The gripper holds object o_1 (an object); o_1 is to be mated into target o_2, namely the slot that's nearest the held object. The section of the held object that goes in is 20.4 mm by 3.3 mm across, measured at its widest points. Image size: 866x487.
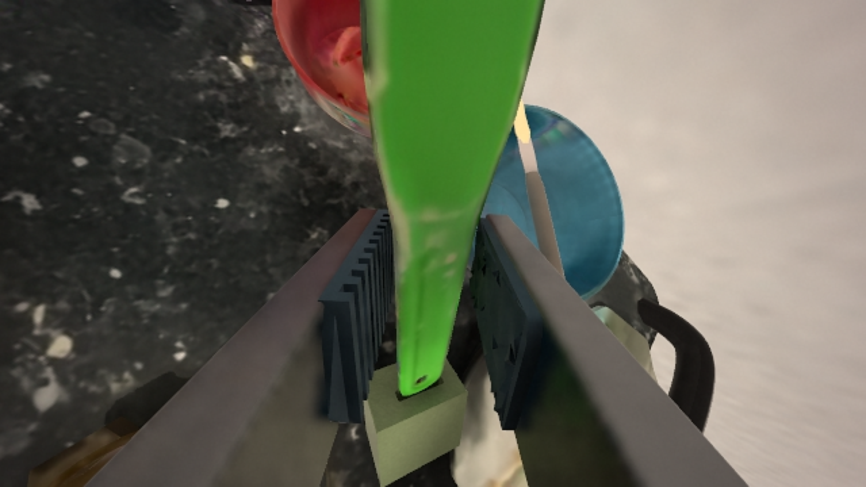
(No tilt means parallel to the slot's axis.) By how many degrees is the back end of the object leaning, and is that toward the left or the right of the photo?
2°, toward the right.

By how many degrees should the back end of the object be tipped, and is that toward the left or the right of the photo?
2°, toward the left.

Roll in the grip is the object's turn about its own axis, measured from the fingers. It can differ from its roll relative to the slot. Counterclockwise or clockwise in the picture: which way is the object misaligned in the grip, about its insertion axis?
counterclockwise

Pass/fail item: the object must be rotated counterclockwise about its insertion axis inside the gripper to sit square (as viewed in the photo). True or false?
False

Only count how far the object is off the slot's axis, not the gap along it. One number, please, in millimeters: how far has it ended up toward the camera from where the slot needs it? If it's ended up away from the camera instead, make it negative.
+2.0 mm

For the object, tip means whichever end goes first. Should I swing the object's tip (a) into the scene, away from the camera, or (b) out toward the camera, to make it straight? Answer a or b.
b

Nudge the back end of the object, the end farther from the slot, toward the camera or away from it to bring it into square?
Away from it

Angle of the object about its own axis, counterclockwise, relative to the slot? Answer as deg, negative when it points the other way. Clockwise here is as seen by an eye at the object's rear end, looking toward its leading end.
2

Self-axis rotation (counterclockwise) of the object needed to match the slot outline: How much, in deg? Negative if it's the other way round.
-2
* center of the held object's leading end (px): [420, 387]
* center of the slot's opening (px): [420, 387]
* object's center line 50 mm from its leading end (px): [427, 322]
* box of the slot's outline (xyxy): [394, 373, 444, 402]
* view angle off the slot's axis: 36°
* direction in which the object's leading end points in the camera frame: [-0.08, 0.76, 0.64]
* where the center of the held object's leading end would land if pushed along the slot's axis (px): [420, 391]
